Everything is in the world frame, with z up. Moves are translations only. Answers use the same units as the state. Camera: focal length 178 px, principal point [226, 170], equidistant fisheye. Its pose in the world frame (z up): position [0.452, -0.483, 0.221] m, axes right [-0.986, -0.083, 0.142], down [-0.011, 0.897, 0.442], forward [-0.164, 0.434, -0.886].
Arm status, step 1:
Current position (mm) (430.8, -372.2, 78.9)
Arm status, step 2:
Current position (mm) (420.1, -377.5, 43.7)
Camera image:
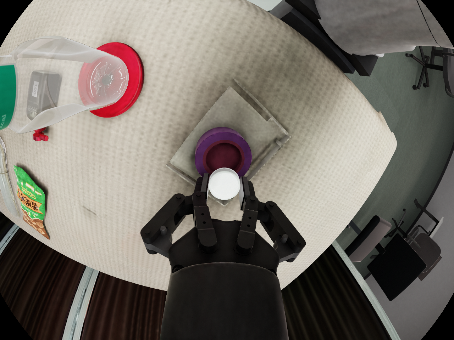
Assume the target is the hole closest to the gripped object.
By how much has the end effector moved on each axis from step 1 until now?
(-10.7, -5.3, -35.2)

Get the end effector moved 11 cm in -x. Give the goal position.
(310.1, -377.5, 43.7)
